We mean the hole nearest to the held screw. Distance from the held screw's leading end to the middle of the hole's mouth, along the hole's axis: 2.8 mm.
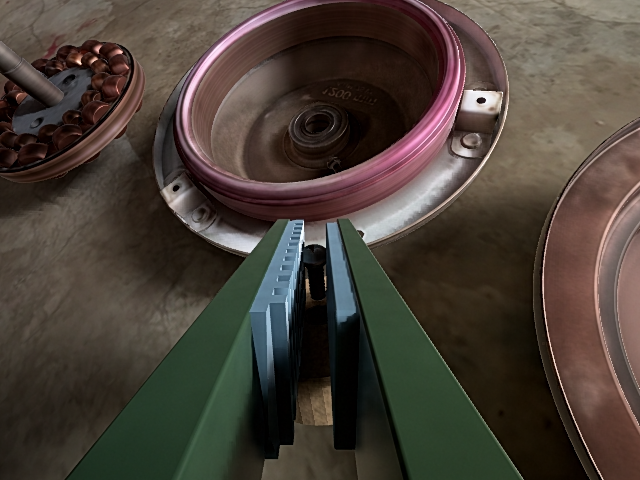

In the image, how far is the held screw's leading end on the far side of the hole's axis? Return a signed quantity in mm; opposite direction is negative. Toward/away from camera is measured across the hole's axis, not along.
4.7

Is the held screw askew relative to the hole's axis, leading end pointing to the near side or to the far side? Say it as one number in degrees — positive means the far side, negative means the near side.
5

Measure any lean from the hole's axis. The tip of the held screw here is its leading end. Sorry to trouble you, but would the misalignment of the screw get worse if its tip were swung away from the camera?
Yes

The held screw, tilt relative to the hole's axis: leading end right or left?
Left

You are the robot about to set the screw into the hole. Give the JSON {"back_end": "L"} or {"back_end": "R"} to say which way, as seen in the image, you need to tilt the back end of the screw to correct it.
{"back_end": "L"}
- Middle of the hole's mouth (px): [319, 314]
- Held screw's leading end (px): [318, 296]
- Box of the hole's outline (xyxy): [306, 306, 333, 323]
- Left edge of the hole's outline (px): [306, 316]
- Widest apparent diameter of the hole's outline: 28 px
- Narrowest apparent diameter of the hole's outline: 17 px
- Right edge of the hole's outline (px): [333, 312]
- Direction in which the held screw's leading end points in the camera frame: [0.09, 0.90, 0.44]
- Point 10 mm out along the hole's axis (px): [315, 283]
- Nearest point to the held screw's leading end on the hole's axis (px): [318, 306]
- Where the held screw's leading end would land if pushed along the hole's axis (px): [319, 304]
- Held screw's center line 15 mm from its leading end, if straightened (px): [311, 249]
